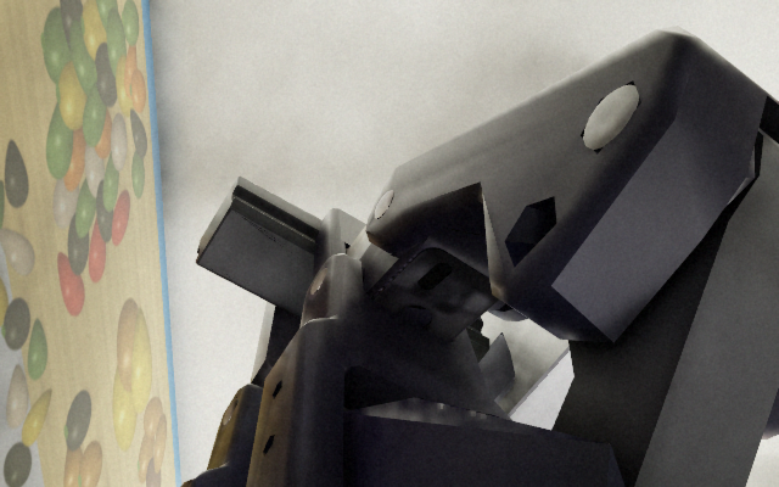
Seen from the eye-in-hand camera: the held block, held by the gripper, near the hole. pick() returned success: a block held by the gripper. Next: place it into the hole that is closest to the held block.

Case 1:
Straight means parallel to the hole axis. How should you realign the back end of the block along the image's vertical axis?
Tilt it up
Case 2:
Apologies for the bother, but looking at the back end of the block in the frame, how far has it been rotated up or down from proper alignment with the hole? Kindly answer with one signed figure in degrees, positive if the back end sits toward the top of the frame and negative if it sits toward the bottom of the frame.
-3.6°
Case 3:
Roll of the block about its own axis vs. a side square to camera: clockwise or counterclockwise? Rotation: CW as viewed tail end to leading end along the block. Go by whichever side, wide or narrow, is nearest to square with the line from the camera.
clockwise
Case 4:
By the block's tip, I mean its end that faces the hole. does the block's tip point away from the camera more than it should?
yes
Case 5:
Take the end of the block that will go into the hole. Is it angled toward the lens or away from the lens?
Away from the lens
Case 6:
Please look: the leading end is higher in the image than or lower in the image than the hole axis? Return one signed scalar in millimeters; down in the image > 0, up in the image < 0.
-5
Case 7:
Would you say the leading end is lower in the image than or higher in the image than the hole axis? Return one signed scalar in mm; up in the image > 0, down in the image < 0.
5
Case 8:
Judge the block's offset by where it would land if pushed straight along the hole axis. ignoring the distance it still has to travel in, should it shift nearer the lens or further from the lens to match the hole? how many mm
nearer the lens, 11 mm
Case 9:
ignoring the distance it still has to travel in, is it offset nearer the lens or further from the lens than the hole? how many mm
further from the lens, 11 mm
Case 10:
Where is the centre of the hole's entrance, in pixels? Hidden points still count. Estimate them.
[481, 386]
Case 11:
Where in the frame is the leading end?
[463, 351]
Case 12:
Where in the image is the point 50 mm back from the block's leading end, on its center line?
[288, 260]
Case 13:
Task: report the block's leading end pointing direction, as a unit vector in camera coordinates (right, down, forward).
[0.82, 0.46, 0.35]
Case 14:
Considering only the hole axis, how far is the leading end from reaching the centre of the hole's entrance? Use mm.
4 mm
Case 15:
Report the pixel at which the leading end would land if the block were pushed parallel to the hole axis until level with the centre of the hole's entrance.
[475, 358]
